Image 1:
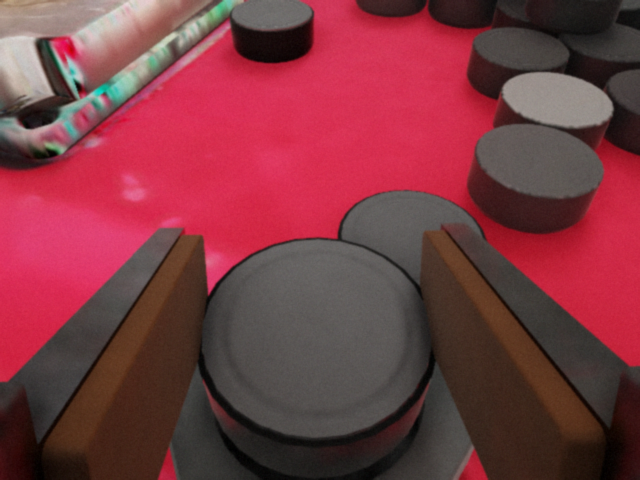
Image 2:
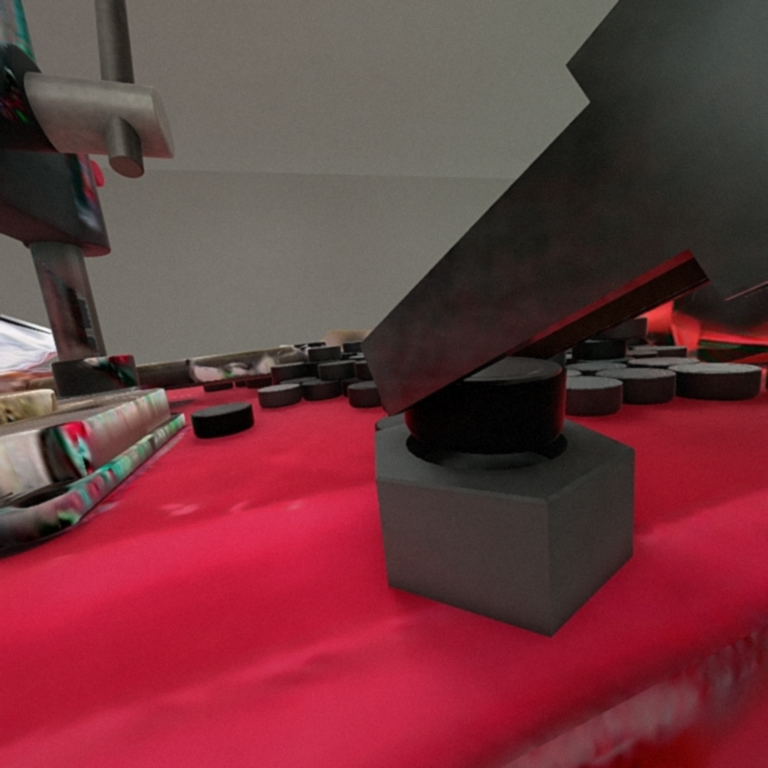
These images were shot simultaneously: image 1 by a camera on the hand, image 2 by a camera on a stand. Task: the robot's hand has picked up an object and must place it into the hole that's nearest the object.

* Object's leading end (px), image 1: [316, 371]
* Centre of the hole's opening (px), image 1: [318, 382]
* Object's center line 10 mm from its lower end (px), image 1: [316, 339]
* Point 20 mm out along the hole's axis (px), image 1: [318, 308]
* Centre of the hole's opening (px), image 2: [480, 437]
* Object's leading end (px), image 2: [479, 424]
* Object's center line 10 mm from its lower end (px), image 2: [478, 383]
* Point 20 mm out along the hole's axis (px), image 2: [475, 353]
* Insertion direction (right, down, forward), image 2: [0.10, 0.98, 0.16]
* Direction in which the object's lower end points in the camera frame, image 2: [0.06, 0.98, 0.20]
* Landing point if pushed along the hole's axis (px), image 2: [479, 437]
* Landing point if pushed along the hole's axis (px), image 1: [316, 381]

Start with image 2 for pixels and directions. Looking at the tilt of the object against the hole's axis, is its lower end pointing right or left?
Left

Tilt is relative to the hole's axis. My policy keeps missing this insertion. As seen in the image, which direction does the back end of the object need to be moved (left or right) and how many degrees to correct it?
Left, 3 degrees

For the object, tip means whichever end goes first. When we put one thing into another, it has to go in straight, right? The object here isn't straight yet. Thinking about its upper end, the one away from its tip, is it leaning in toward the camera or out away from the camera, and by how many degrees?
In toward the camera, 2 degrees.

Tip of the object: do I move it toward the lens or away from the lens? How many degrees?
Toward the lens, 2°

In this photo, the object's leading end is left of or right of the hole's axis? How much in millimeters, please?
Left, 0.3 mm
